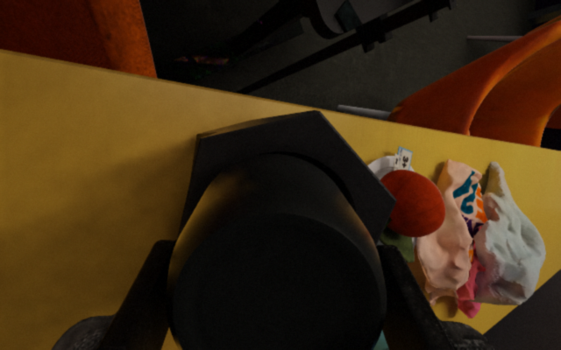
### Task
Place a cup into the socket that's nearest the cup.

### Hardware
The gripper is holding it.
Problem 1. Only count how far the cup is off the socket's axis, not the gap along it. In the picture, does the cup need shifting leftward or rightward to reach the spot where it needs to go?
It needs shifting rightward.
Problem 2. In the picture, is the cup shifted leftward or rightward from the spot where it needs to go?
It's shifted leftward.
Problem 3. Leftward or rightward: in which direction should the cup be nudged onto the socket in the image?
Rightward
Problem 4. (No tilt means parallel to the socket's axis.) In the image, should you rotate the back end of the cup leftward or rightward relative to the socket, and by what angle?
Leftward, 3°
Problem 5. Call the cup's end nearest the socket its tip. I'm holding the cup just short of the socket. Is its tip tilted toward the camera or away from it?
Away from the camera.
